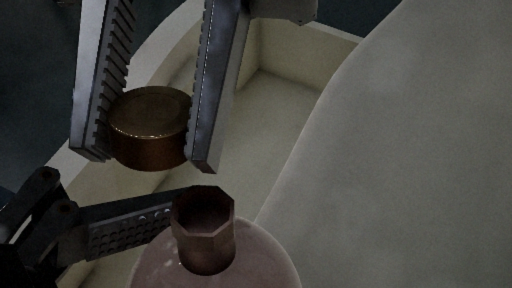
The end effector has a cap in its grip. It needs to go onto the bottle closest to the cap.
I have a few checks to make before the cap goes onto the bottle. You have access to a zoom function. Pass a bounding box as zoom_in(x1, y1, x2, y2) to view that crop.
zoom_in(60, 70, 270, 280)
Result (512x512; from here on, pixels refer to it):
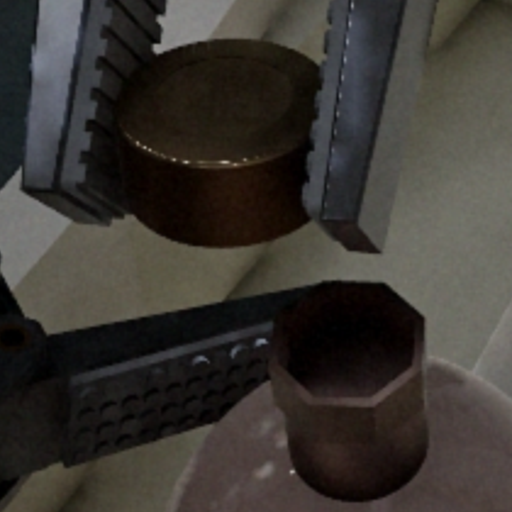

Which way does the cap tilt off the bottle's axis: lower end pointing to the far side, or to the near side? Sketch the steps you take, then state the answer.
If it were straight, the cap would be seen about 42° from end-on
It's seen about 52° from end-on
Its back end leans 52 - 42 = 10° to the far side, so its lower end points to the near side
Answer: near side

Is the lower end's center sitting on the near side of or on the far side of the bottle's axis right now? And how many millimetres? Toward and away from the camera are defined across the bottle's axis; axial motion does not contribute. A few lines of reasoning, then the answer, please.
Lower end at [231, 182], bottle at [346, 341]
Gap along the axis ≈ 25.4 mm
Pushed straight on, it lands at [252, 295]
Its miss has a component of 60.0 px to the far side
Scale that way ≈ 5.41 px/mm
Offset = 60.0 / 5.41 = 11.1 mm
Answer: far side, 11.1 mm

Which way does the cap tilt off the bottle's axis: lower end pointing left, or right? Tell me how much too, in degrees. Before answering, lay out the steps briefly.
Lower end at [231, 182]
10 mm back along its center line: [226, 123]
If it were straight, that would be at [222, 132]
The difference has a component of 4.2 px right
At about 7.58 px/mm, that's 4.2 / 7.58 = 0.6 mm
Its back end leans asin(0.6 / 10) = 3° that way, so its lower end points left
Answer: left, 3°

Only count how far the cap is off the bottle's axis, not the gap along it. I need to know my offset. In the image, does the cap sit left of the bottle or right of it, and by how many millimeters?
Left of it, 12.7 mm

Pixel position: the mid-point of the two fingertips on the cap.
[212, 200]

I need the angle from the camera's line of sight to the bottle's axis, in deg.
36°

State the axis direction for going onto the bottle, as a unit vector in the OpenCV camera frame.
[0.01, 0.67, 0.75]

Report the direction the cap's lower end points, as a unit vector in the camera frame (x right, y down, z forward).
[-0.02, 0.78, 0.62]
